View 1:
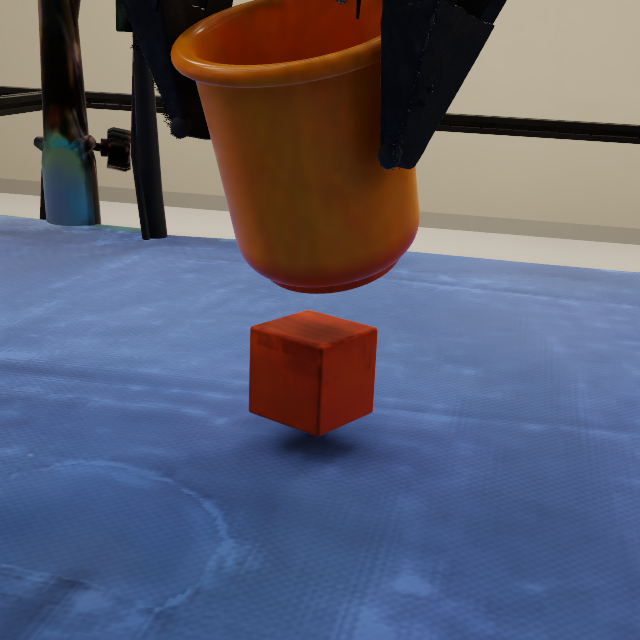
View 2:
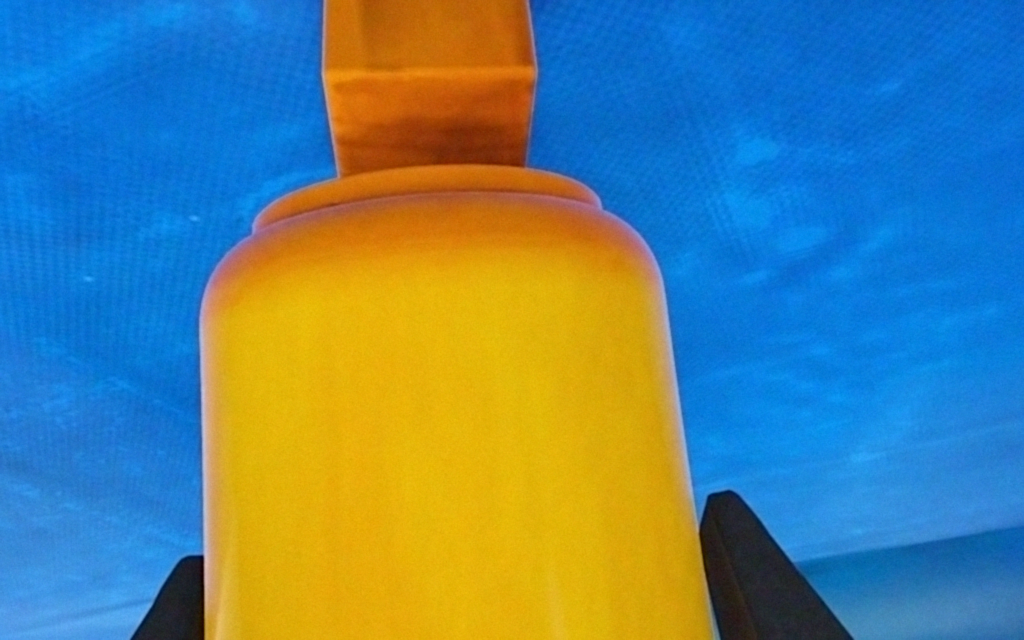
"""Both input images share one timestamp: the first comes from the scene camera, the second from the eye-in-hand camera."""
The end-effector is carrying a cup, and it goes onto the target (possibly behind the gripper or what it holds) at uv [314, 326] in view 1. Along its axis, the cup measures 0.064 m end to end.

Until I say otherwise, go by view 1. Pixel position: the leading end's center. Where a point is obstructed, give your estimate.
[332, 256]
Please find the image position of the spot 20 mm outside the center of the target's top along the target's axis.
[317, 254]
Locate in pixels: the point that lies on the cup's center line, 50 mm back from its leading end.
[303, 80]
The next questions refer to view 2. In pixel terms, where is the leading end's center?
[430, 221]
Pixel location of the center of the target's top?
[432, 143]
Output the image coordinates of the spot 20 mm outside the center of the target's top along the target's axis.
[439, 274]
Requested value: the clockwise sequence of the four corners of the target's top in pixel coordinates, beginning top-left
[319, 73], [540, 69], [524, 200], [340, 205]
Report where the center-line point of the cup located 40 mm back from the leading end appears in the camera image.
[459, 591]
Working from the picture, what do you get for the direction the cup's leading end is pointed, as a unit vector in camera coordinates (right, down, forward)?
[-0.09, -0.98, 0.16]
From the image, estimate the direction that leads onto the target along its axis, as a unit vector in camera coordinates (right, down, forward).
[-0.08, -0.87, 0.49]
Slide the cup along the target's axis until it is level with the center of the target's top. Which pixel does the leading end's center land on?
[424, 100]
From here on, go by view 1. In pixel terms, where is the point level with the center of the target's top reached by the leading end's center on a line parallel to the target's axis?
[329, 320]
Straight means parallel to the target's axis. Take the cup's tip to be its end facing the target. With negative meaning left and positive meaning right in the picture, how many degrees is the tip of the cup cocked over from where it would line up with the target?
11°
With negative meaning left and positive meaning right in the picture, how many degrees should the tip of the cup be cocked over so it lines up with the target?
-11°
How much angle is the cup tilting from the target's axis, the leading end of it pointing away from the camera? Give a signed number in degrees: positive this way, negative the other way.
+17
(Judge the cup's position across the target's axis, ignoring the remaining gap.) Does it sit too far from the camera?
Yes.
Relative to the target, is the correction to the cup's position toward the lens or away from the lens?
Toward the lens
